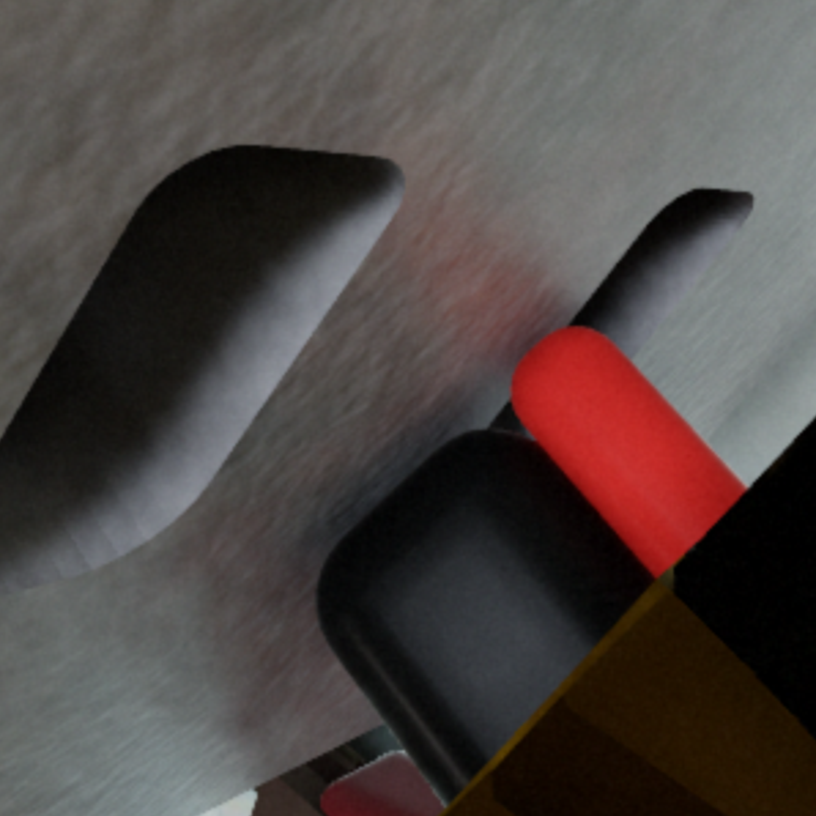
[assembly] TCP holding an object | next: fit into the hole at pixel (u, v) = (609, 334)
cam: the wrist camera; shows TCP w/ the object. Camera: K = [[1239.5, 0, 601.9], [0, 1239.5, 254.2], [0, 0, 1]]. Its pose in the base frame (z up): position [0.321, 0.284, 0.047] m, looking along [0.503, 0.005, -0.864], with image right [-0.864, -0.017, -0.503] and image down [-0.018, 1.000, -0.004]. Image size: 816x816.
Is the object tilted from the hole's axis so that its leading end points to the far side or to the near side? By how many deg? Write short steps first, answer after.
If it were straight, the object would be seen about 70° from end-on
It's seen about 72° from end-on
Its rear end leans 72 - 70 = 2° to the far side, so its leading end points to the near side
So: near side, 2 degrees

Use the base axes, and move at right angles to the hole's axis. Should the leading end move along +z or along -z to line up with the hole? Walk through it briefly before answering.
Move right ≈ 10.1 mm, along [-0.58, -0.66, -0.47]
Move to the far side ≈ 4.4 mm, along [0.31, 0.35, -0.88]
z: 10.1 × -0.47 + 4.4 × -0.88 = -8.6 mm
So: -z

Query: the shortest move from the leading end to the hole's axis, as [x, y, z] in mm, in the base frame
[-4.5, -5.2, -8.6]

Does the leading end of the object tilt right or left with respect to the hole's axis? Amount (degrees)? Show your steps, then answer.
Leading end at [452, 448]
10 mm back along its center line: [578, 601]
If it were straight, that would be at [576, 601]
The difference has a component of 1.5 px right
At about 21.27 px/mm, that's 1.5 / 21.27 = 0.1 mm
Its rear end leans asin(0.1 / 10) = 1° that way, so its leading end points left
So: left, 1 degree

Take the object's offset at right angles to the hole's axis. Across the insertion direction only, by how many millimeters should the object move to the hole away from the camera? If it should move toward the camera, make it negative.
+4.4 mm

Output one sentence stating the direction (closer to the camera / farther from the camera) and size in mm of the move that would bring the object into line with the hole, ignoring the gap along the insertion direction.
Move it 4.4 mm farther from the camera.

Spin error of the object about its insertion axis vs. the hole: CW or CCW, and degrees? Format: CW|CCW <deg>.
CW 24

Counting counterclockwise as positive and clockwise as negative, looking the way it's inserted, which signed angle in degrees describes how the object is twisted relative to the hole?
-24°

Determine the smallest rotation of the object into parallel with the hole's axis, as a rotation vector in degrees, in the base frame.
[1, 1, 0]

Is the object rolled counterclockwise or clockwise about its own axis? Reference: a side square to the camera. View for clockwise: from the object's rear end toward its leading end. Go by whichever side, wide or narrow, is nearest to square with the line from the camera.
counterclockwise

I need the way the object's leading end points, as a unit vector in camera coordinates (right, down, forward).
[-0.65, -0.68, 0.35]

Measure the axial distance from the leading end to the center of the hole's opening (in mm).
0.5 mm

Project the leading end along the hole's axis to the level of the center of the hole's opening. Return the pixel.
[446, 440]
